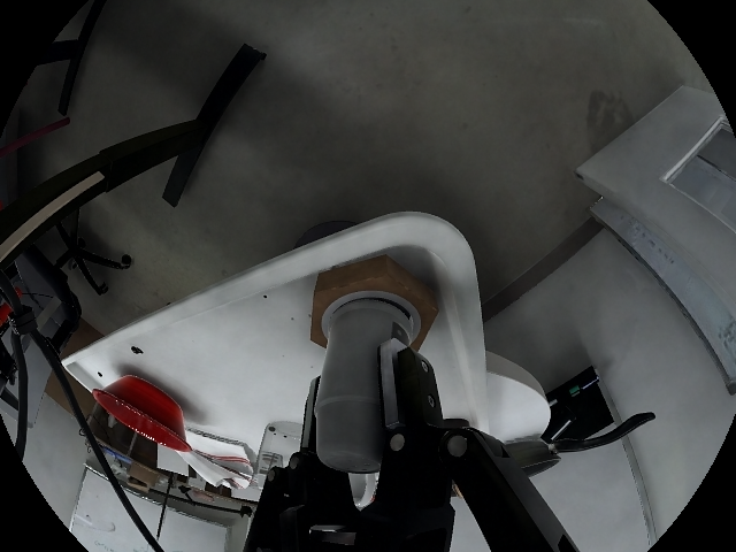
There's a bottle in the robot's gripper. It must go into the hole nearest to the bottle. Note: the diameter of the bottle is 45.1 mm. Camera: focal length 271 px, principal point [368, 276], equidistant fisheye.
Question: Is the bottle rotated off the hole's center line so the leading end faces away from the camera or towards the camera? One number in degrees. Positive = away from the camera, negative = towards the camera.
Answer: 6

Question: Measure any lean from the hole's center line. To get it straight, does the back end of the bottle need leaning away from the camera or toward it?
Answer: Away from the camera

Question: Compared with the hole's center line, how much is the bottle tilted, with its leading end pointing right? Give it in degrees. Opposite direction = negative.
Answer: 5
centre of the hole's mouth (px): [371, 328]
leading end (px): [370, 332]
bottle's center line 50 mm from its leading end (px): [360, 414]
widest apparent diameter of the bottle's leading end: 84 px
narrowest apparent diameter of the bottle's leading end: 61 px
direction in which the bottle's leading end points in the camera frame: [0.09, -0.52, 0.85]
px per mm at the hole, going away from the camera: 1.2
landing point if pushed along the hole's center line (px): [370, 327]
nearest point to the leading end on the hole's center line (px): [371, 333]
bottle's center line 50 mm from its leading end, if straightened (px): [369, 420]
